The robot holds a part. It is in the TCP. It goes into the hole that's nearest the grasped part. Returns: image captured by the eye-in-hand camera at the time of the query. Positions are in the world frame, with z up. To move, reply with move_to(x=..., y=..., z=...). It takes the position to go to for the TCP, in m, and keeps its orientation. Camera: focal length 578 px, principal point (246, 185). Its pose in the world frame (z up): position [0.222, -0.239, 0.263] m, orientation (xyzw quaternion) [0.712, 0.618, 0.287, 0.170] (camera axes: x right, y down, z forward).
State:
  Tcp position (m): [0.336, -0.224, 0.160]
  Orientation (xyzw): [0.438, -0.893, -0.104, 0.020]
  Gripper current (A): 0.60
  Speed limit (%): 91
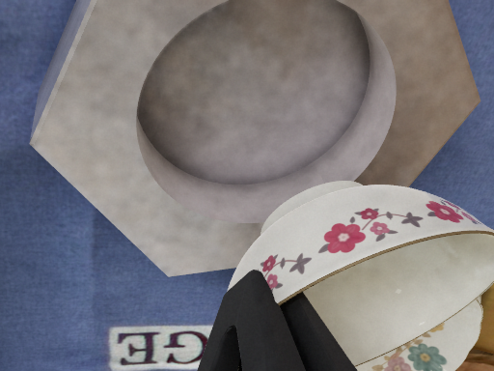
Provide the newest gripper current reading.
0.60 A
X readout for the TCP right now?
0.336 m
